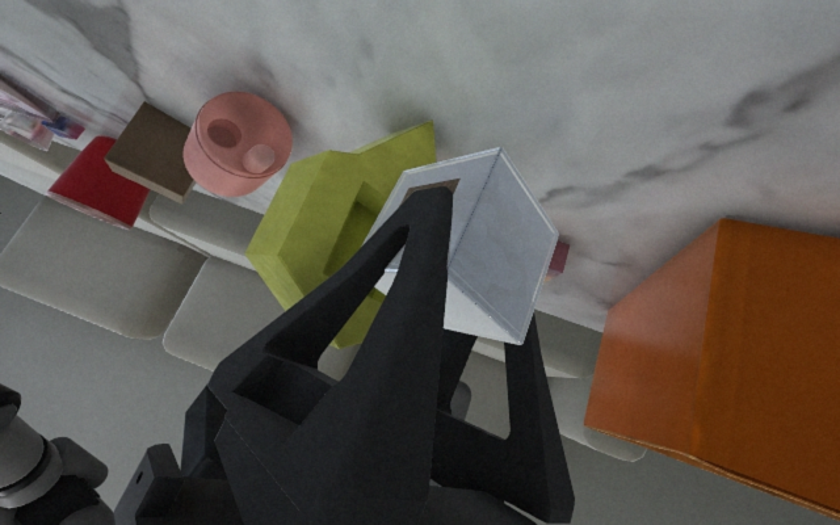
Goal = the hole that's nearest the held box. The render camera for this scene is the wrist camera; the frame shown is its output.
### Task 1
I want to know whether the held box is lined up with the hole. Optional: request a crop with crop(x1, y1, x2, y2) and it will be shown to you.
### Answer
crop(130, 30, 510, 410)
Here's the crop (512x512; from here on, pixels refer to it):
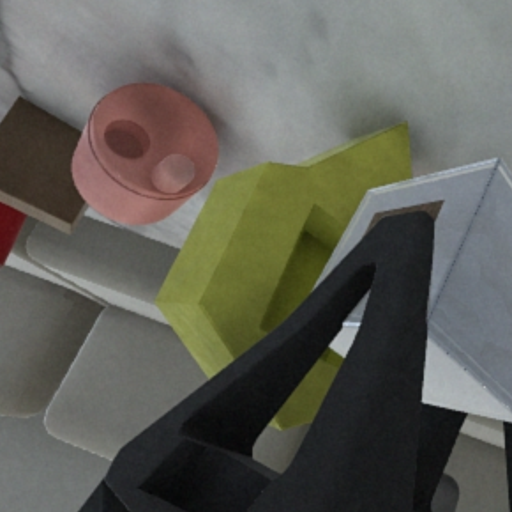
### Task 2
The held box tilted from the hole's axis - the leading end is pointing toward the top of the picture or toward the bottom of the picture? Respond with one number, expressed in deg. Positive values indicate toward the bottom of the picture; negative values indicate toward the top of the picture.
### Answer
1
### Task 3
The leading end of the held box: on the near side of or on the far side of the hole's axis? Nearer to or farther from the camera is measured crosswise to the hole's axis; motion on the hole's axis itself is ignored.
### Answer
Near side
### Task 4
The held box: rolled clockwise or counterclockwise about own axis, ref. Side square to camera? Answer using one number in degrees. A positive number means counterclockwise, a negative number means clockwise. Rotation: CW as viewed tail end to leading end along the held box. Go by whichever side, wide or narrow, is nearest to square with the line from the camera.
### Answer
-33
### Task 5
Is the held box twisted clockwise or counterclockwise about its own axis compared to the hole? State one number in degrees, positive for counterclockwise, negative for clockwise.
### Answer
-7
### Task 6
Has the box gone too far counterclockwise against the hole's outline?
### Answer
No
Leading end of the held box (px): [383, 297]
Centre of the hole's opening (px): [338, 294]
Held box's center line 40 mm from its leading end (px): [502, 298]
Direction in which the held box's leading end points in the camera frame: [-0.68, -0.03, 0.73]
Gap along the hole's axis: 30.5 mm
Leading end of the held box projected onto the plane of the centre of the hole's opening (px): [320, 295]
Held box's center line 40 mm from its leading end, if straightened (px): [503, 300]
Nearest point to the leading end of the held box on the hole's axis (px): [401, 296]
